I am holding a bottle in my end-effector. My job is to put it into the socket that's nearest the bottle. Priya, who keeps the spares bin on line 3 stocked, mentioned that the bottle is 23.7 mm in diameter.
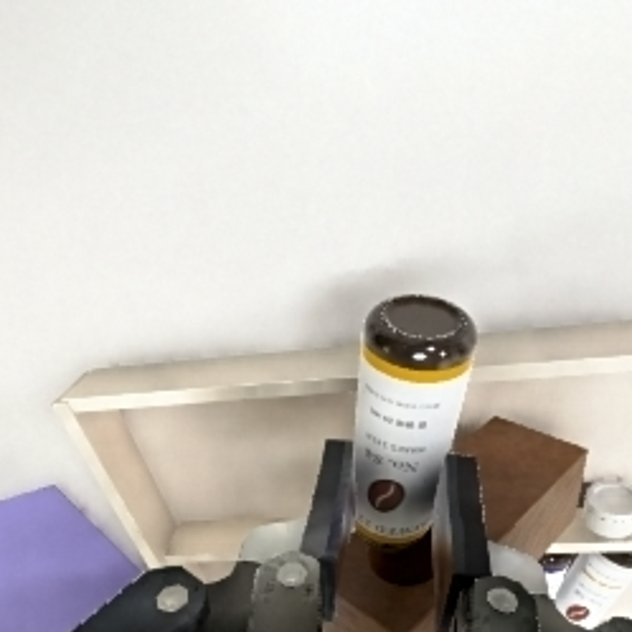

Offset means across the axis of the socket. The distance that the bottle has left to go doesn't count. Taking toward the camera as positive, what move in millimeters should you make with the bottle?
1.7 mm

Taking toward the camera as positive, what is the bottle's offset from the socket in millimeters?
-1.7 mm

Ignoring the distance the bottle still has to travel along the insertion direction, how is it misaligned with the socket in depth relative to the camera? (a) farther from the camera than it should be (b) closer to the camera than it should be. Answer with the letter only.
a

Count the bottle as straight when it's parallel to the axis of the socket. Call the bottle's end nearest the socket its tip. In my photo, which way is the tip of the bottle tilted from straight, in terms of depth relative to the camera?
Away from the camera

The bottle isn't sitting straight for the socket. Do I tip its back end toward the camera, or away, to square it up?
Away

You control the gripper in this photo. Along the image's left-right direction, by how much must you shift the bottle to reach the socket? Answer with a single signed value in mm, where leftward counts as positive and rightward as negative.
-5.1 mm

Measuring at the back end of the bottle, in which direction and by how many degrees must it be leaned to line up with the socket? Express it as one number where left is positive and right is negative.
+10°
